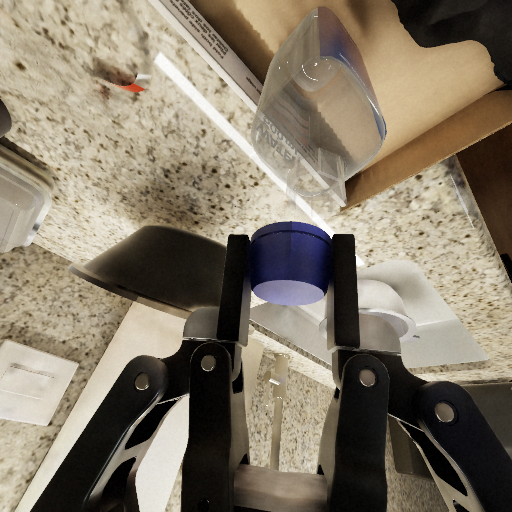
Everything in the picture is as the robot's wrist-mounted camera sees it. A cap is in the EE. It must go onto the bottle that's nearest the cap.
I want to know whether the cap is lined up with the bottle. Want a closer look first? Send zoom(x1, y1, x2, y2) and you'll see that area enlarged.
zoom(200, 130, 380, 310)
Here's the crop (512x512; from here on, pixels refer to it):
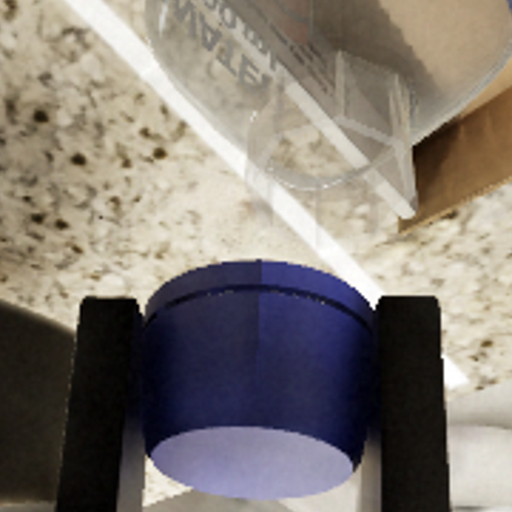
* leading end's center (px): (257, 320)
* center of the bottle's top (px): (328, 189)
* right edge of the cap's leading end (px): (375, 323)
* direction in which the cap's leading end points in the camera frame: [0.10, -0.88, 0.47]
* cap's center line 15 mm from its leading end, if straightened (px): (250, 409)
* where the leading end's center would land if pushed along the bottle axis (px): (265, 201)

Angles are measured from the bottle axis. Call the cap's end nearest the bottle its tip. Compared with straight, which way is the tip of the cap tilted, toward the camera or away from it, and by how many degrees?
Toward the camera, 10°

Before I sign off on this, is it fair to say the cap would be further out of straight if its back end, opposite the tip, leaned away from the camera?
Yes

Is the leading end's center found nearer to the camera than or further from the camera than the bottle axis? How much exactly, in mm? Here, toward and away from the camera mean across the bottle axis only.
further, 2.3 mm

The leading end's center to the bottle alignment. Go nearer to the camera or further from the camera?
nearer
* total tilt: 10 deg
